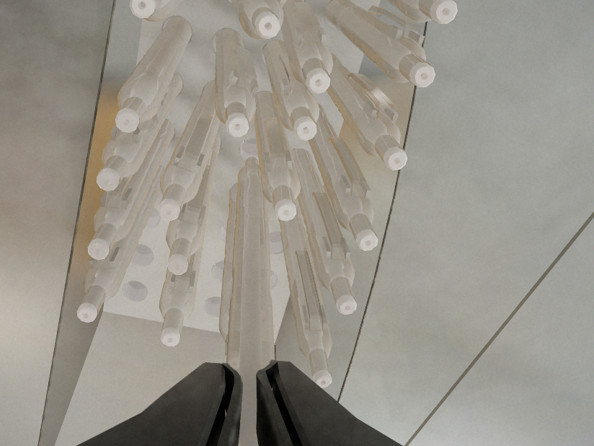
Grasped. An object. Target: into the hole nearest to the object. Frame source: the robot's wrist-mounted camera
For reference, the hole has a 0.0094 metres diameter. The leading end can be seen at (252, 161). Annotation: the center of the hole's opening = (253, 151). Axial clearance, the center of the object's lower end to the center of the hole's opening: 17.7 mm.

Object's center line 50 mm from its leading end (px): (251, 225)
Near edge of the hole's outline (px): (253, 139)
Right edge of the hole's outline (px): (266, 151)
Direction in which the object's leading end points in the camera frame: [-0.01, -0.45, 0.90]
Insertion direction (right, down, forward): [0.00, -0.47, 0.88]
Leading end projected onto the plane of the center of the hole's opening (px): (252, 142)
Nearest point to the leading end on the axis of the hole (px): (252, 170)
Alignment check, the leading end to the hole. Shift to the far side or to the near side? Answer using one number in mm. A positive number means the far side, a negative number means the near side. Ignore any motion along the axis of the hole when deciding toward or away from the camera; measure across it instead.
3.4
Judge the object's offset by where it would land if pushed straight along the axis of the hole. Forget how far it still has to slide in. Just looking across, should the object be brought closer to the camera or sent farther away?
farther away
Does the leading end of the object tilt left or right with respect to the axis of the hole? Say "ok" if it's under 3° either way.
ok
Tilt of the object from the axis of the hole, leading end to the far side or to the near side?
Far side
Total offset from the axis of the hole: 3.4 mm
